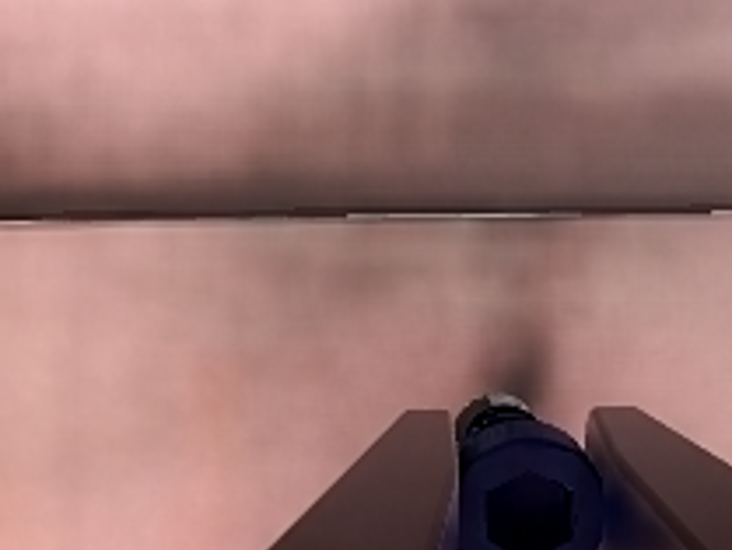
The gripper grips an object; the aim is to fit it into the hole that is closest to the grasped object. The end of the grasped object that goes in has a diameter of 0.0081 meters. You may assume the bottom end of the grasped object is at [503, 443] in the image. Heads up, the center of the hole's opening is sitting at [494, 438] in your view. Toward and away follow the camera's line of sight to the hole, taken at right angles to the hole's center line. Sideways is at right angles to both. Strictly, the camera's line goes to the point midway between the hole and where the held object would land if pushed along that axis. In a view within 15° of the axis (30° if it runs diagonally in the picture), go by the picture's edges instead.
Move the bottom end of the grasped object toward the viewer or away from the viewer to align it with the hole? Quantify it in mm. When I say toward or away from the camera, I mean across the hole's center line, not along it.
Away, 0.1 mm
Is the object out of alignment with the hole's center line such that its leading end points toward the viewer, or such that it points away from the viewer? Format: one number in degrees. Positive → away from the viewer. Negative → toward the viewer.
10
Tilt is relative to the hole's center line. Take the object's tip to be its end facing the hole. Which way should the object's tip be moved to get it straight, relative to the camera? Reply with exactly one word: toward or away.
toward
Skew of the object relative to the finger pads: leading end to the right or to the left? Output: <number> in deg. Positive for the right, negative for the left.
0
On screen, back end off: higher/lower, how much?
Lower, 9°
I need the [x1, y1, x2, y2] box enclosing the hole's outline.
[453, 394, 536, 481]
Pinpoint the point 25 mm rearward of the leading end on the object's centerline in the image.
[525, 505]
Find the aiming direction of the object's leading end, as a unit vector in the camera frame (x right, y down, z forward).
[0.06, -0.06, 1.00]
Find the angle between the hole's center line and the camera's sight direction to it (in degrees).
18 deg
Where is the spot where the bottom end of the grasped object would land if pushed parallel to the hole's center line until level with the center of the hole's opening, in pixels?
[493, 439]
